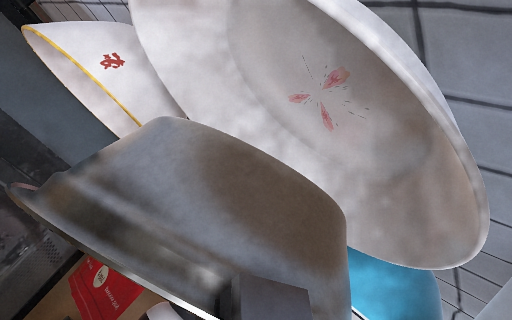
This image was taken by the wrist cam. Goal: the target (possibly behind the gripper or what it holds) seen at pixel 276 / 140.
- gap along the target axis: 18.2 mm

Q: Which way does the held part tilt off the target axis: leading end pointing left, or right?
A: left

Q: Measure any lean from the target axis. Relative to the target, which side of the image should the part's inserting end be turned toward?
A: Right
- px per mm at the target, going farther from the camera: 0.7

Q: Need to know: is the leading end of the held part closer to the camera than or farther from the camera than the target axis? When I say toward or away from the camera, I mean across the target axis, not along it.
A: farther

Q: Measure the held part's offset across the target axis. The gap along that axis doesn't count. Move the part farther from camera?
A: No
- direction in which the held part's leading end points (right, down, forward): [0.46, -0.86, 0.23]
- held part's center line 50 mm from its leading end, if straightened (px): (178, 252)

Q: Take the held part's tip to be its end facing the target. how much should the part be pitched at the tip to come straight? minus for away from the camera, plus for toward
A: -3°
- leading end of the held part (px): (248, 171)
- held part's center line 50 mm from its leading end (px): (198, 266)
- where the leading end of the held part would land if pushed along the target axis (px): (271, 145)
